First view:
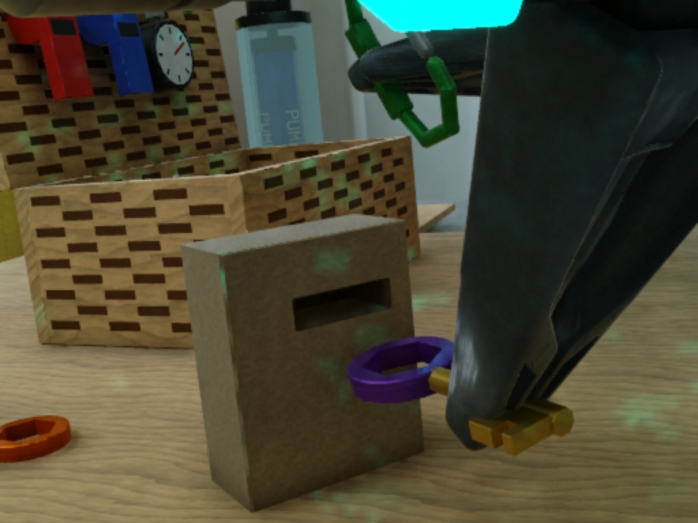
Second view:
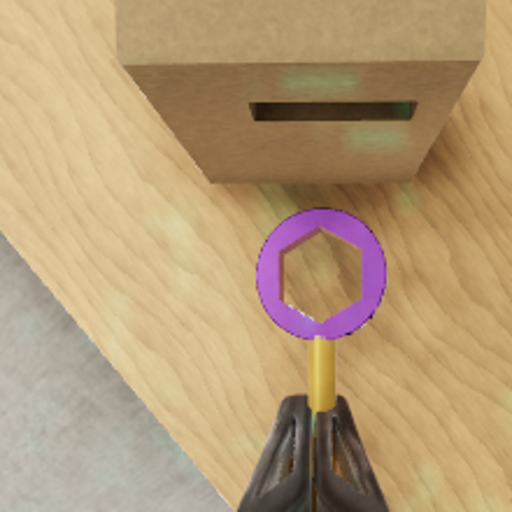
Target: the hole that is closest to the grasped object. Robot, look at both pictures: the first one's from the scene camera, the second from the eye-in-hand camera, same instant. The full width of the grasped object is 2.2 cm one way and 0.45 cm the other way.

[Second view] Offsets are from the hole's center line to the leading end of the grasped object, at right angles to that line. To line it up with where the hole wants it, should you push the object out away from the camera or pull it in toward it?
Pull in
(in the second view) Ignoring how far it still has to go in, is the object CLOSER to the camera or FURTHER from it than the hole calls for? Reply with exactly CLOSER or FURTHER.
FURTHER
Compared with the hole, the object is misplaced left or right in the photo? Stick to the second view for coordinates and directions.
Left
